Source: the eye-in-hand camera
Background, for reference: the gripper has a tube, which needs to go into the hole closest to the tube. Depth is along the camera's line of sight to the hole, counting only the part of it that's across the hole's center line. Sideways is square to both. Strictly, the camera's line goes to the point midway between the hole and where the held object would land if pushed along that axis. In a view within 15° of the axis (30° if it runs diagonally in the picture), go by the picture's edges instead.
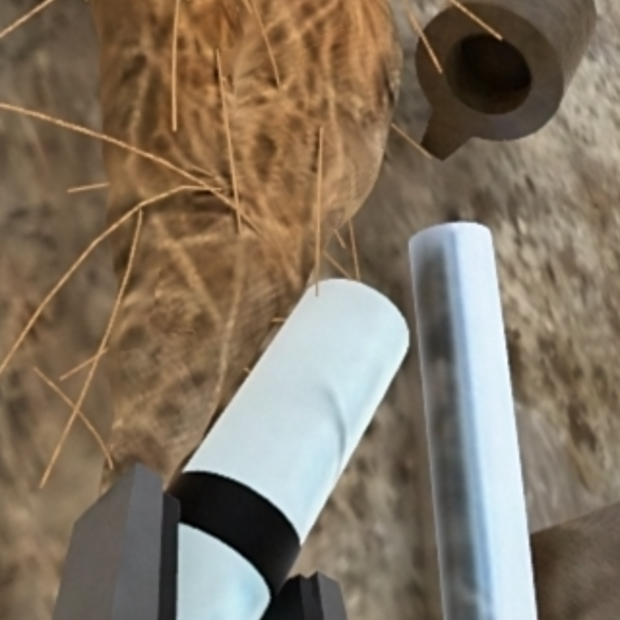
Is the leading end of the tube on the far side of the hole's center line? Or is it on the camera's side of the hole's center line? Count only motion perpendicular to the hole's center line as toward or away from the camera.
Camera's side
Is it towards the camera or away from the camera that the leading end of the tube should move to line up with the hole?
Away
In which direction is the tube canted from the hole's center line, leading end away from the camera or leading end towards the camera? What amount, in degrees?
Away, 1.0°
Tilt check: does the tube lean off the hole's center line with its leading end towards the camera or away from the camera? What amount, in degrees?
Away, 1.0°
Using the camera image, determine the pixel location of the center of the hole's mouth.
[487, 74]
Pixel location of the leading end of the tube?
[355, 323]
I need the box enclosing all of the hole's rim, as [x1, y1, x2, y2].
[444, 33, 531, 115]
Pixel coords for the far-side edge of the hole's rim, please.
[467, 106]
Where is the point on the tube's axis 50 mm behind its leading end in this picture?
[207, 563]
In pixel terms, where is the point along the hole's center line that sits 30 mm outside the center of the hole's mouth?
[443, 141]
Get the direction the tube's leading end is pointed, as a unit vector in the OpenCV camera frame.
[0.39, -0.51, 0.77]
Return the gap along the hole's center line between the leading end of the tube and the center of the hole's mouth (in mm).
86.5 mm
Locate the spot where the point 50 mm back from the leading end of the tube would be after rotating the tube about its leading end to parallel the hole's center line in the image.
[199, 561]
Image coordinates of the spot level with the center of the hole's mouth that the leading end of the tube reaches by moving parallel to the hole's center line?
[508, 78]
